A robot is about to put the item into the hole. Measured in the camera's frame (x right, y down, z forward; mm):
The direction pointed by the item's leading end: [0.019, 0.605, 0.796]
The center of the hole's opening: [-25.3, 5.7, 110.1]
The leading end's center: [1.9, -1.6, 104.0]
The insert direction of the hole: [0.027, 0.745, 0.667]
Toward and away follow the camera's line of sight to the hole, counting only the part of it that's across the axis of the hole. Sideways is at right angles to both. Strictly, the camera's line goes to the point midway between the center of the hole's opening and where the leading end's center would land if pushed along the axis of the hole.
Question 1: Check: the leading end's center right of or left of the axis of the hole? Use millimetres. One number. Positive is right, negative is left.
+27.0

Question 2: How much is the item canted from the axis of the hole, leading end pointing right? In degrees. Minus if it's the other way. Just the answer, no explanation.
+1

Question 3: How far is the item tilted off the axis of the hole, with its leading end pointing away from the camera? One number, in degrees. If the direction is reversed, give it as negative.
+11
